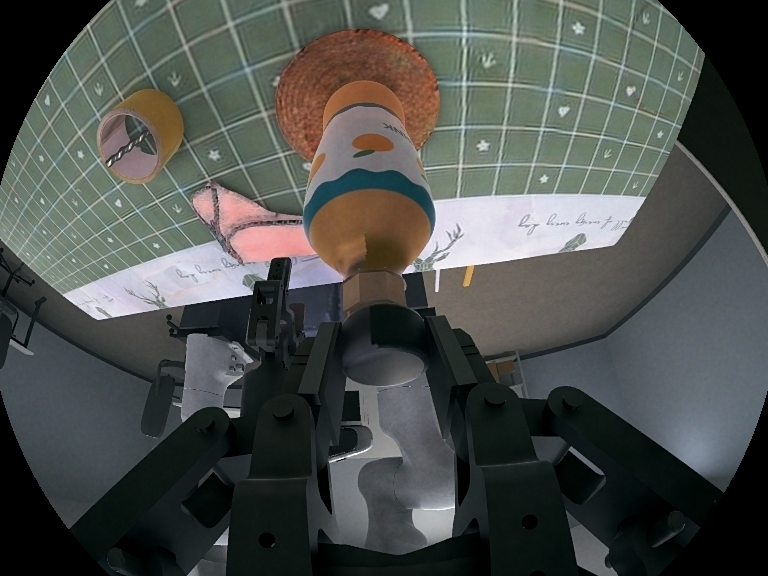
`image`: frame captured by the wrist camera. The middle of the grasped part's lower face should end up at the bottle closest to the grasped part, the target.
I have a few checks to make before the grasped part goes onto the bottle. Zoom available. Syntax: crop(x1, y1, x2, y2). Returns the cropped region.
crop(300, 260, 460, 420)
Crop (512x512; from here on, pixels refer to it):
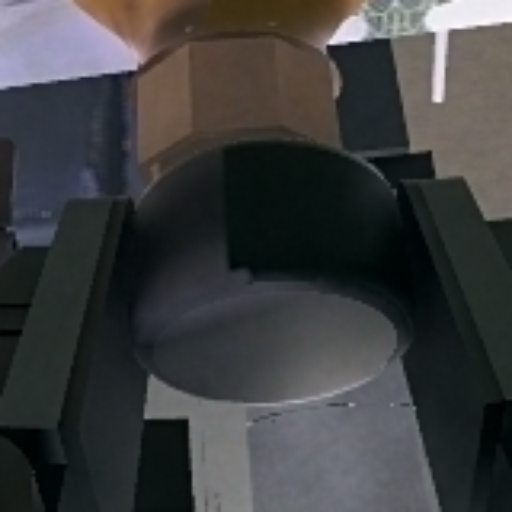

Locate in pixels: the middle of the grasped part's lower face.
(265, 215)

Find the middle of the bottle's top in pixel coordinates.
(240, 179)

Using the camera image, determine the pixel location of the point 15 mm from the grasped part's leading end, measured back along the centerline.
(274, 331)

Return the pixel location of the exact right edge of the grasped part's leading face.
(394, 206)

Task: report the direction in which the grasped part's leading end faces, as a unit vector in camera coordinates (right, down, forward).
[-0.06, -0.71, 0.70]

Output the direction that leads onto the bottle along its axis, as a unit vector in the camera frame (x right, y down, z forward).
[-0.08, -0.84, 0.53]

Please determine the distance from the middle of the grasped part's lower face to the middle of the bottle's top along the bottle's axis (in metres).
0.0049 m

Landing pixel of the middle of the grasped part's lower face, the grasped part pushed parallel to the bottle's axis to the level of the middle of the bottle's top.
(262, 176)

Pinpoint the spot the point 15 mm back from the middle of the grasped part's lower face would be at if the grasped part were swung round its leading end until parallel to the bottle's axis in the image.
(275, 342)

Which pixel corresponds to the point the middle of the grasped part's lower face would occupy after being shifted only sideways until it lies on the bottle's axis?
(242, 217)

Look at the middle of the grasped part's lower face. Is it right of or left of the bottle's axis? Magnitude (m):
Right, 0.0026 m

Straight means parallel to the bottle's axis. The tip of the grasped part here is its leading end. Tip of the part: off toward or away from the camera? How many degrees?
Away, 13°

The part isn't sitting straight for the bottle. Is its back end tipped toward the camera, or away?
Toward
